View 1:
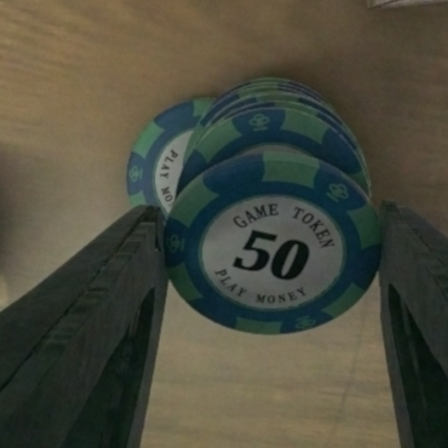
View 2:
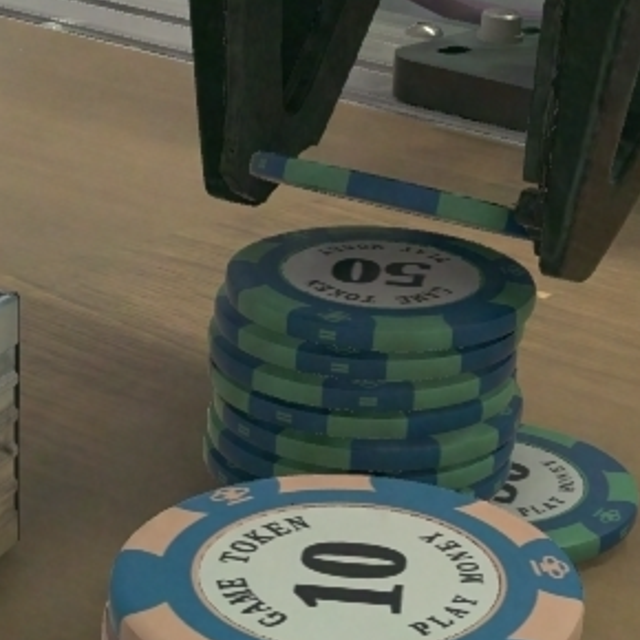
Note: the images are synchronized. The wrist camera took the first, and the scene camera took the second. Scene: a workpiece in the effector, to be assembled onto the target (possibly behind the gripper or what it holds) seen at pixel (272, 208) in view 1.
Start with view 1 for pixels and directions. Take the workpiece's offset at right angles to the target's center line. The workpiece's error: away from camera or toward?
Away from the camera.
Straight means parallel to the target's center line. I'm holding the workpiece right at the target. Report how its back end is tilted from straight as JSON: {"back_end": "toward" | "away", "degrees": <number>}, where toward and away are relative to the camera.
{"back_end": "away", "degrees": 20}
